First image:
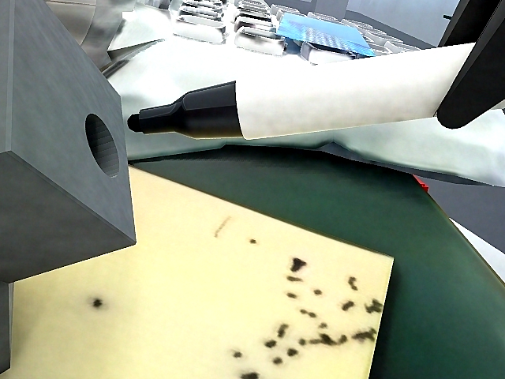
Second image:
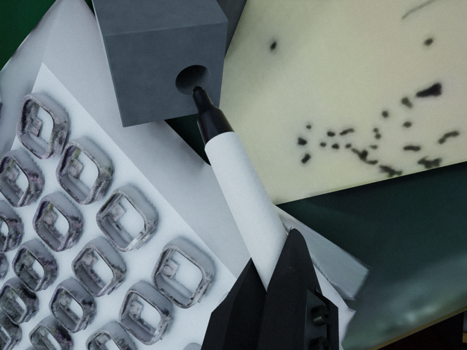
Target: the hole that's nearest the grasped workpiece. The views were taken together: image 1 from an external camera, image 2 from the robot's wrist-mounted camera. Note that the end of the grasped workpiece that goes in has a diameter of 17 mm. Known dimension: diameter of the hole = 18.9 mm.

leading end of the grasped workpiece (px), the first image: (127, 124)
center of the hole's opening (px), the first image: (103, 145)
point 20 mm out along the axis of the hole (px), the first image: (169, 123)
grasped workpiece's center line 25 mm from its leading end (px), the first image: (214, 112)
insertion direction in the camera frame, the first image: [-0.95, 0.30, 0.11]
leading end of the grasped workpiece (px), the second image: (195, 87)
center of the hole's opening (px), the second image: (193, 80)
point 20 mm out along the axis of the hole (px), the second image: (205, 107)
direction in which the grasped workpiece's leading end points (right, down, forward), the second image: [-0.39, -0.86, 0.33]
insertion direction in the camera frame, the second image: [-0.35, -0.79, 0.50]
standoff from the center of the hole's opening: 0.86 cm
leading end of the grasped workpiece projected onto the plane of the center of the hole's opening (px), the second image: (190, 75)
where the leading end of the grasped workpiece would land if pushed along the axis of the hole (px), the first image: (99, 133)

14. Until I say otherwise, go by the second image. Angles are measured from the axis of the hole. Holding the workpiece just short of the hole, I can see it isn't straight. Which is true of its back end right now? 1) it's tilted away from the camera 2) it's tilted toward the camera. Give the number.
1

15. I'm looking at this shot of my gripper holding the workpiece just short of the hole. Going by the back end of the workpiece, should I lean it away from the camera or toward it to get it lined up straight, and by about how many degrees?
Toward the camera, 10.8°

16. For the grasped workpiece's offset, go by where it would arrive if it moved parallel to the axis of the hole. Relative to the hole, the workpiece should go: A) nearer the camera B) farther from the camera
B

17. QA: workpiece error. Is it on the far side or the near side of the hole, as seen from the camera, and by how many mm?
Near side, 3.6 mm

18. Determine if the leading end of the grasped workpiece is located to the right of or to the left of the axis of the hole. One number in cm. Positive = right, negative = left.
-0.03

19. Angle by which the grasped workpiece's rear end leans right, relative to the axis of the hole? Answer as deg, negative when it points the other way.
0.5

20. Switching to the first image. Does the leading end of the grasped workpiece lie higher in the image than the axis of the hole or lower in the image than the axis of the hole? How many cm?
0.35 cm higher
